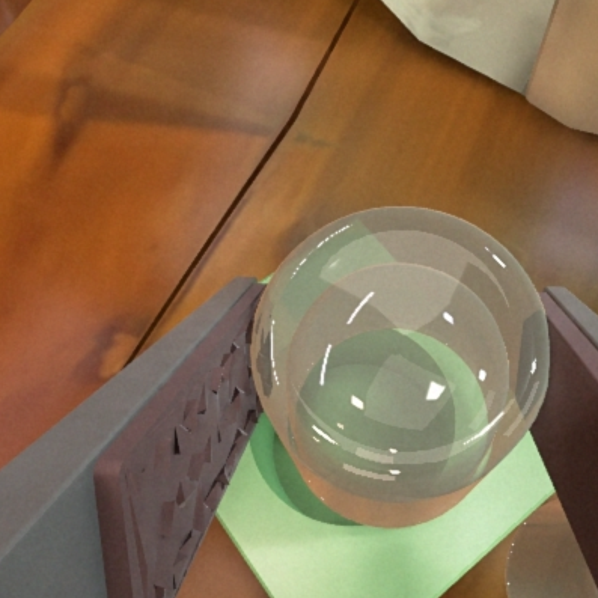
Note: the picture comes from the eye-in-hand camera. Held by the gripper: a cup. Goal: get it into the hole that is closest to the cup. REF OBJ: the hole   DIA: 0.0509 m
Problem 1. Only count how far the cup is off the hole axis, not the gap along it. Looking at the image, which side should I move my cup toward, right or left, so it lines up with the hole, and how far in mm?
Left, 9.5 mm
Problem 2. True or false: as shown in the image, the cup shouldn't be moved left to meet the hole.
False
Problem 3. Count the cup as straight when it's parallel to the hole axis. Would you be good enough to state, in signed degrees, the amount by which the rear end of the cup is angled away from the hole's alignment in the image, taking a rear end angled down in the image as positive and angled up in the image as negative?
+2°
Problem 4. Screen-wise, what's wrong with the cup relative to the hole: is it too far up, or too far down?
It's too far down on the screen.
